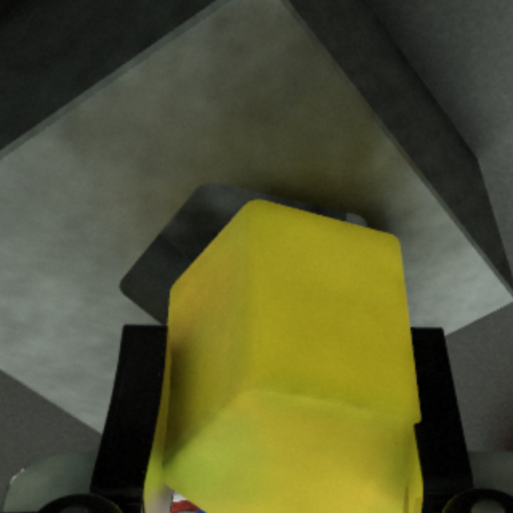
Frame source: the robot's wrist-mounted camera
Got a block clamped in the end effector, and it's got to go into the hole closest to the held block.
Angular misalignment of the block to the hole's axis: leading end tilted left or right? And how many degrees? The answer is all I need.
Right, 4 deg
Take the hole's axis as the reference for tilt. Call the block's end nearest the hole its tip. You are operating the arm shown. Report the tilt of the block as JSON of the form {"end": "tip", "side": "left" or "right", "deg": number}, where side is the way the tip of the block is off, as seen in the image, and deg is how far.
{"end": "tip", "side": "right", "deg": 4}
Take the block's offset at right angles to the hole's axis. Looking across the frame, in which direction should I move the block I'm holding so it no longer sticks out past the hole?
To the left.
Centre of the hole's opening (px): (254, 282)
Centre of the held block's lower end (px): (294, 290)
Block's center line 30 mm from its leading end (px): (297, 424)
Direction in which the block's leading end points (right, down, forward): [-0.08, -0.77, 0.63]
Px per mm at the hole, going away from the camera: 4.2
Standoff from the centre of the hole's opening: 2.2 mm
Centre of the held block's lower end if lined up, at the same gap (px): (255, 291)
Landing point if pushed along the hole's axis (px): (293, 281)
